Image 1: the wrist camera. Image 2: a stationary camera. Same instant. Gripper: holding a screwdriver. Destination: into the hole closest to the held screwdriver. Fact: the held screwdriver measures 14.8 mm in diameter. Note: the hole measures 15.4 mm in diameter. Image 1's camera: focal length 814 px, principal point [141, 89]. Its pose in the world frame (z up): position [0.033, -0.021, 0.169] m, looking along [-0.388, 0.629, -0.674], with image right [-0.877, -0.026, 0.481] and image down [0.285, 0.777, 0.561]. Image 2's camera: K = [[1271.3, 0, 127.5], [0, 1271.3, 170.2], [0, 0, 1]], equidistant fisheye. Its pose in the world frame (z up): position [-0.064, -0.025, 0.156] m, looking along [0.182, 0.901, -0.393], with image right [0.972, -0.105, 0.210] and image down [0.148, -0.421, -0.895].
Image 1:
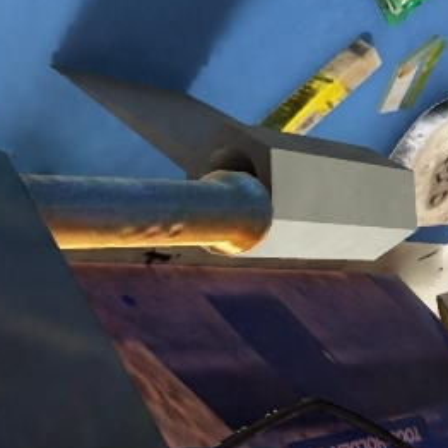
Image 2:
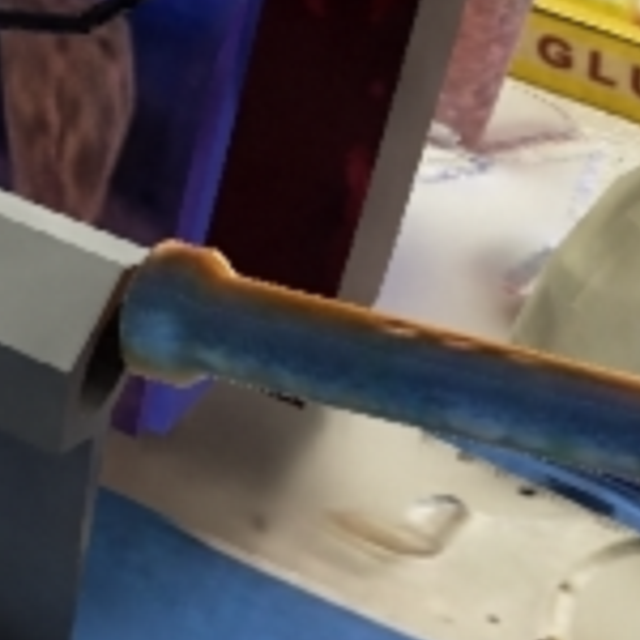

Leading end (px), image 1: [239, 212]
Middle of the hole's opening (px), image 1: [226, 187]
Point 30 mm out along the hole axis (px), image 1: [106, 174]
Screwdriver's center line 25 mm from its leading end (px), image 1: [165, 212]
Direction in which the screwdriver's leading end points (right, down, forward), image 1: [0.57, 0.13, 0.81]
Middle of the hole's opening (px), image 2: [112, 354]
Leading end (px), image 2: [145, 305]
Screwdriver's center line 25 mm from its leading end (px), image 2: [363, 361]
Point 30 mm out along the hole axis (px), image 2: [364, 459]
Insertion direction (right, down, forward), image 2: [-0.89, -0.34, 0.30]
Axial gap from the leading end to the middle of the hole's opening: 2.3 mm
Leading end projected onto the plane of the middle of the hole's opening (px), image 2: [126, 297]
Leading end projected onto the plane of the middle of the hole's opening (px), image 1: [247, 213]
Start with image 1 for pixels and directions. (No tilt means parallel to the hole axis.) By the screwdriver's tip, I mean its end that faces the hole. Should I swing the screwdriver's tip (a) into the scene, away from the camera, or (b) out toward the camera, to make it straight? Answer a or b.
b
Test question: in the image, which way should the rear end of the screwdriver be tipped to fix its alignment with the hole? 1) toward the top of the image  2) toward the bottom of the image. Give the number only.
1
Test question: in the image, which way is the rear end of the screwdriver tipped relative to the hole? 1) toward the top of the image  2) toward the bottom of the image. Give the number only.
2
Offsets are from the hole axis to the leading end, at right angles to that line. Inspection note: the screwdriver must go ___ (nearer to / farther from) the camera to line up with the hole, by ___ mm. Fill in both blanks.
Farther from, 5.7 mm
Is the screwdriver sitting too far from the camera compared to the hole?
No
